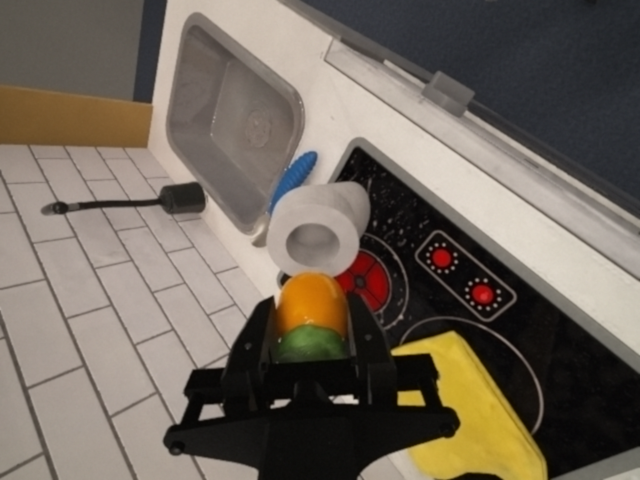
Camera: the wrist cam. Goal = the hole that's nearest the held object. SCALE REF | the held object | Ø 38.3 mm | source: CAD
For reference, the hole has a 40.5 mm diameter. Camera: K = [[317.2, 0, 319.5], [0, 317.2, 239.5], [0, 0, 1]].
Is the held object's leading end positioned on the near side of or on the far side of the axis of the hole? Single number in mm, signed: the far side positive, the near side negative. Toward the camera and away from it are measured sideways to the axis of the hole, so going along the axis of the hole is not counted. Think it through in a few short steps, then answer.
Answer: Leading end at (312, 287), hole at (312, 245)
Gap along the axis ≈ 56.3 mm
Pushed straight in, it lands at (314, 234)
Its miss has a component of 11.3 px to the near side
Scale that way ≈ 1.12 px/mm
Offset = 11.3 / 1.12 = 10.1 mm
Answer: -10.1

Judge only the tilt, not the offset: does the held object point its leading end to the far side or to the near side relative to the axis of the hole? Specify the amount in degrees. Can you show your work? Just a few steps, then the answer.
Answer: If it were straight, the held object would be seen about 42° from end-on
It's seen about 50° from end-on
Its rear end leans 50 - 42 = 8° to the far side, so its leading end points to the near side
Answer: near side, 8°

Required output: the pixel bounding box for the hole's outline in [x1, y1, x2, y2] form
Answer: [285, 223, 339, 267]

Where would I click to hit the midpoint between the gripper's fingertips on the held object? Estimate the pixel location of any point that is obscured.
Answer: (311, 310)

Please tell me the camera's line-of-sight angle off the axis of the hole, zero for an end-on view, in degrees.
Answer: 35°

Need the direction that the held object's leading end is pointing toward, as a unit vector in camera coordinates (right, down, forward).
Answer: [-0.01, -0.67, 0.74]
